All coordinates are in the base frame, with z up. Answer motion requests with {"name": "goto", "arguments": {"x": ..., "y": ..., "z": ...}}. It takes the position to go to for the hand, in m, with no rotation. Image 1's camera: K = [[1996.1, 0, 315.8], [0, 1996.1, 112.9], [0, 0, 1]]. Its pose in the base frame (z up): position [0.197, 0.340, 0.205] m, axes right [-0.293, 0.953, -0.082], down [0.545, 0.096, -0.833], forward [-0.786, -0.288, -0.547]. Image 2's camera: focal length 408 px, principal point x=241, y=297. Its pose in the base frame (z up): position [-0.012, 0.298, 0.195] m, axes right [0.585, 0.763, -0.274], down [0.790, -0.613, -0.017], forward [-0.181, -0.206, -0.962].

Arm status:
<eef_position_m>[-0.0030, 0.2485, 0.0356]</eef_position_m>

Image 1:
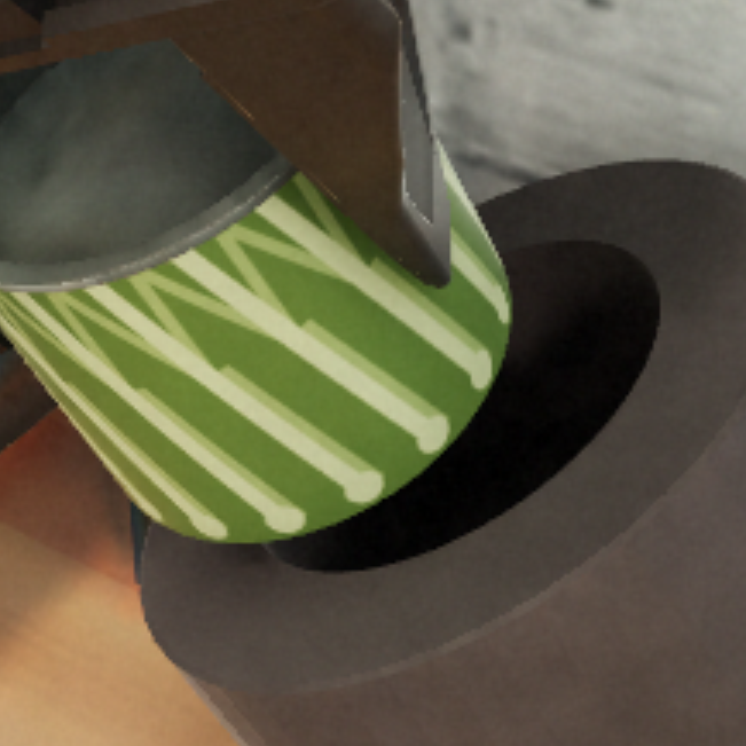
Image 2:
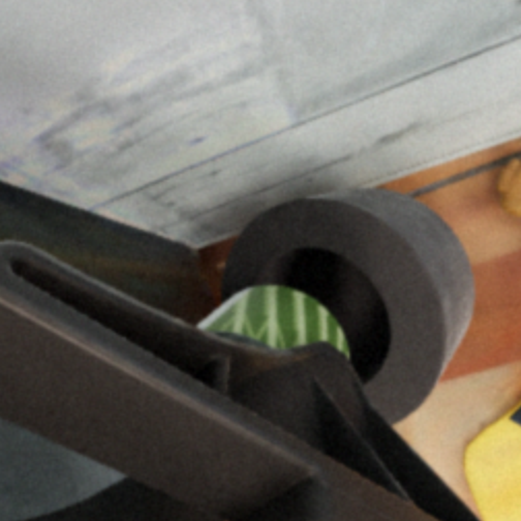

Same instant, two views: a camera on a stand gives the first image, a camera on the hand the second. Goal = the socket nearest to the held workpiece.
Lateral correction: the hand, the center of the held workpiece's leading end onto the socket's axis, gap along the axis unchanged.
{"name": "goto", "arguments": {"x": -0.0041, "y": 0.2633, "z": 0.0438}}
